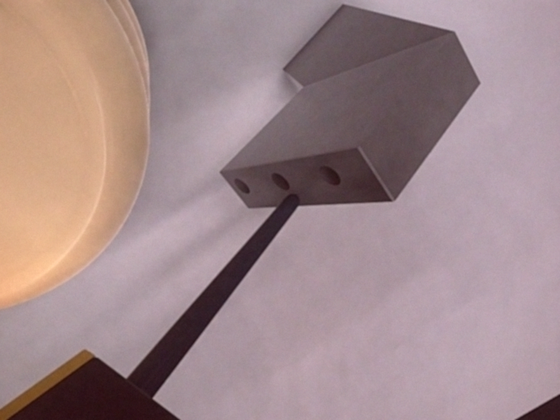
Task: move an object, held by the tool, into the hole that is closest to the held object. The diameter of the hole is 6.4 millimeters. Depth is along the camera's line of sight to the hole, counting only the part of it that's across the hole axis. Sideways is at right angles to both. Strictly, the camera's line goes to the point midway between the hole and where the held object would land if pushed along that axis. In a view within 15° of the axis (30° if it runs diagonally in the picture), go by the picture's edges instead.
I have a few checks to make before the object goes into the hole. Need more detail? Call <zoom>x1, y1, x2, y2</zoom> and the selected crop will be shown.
<zoom>220, 140, 340, 260</zoom>
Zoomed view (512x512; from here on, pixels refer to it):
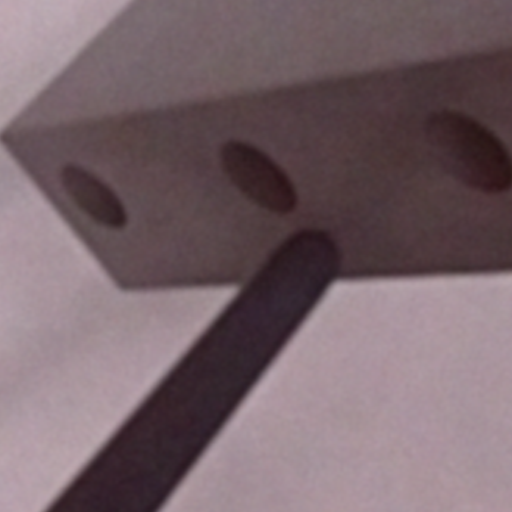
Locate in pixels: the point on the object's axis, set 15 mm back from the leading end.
x=199, y=394
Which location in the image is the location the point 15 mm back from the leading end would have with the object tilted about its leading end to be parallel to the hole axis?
x=187, y=400
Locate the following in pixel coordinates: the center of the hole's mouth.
x=257, y=177
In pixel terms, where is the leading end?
x=324, y=242
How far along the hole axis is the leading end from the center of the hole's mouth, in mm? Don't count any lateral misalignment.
1 mm
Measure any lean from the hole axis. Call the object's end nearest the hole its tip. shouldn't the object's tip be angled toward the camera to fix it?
yes
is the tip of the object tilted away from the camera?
yes
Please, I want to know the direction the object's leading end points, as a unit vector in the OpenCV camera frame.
[0.54, -0.65, 0.54]
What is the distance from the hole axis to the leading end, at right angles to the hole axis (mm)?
6 mm
